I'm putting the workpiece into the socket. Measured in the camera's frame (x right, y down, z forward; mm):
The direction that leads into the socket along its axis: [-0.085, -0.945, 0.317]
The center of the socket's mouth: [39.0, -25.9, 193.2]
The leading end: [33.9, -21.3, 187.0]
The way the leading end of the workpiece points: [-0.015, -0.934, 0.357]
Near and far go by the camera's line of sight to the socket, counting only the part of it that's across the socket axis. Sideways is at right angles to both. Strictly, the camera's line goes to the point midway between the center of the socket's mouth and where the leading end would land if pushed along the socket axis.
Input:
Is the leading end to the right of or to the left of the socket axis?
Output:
left
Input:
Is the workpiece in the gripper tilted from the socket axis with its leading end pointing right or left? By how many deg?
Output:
right, 3°
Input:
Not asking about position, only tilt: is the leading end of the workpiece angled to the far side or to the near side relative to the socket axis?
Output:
far side
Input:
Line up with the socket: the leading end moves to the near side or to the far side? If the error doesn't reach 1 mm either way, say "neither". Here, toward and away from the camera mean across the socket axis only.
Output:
far side
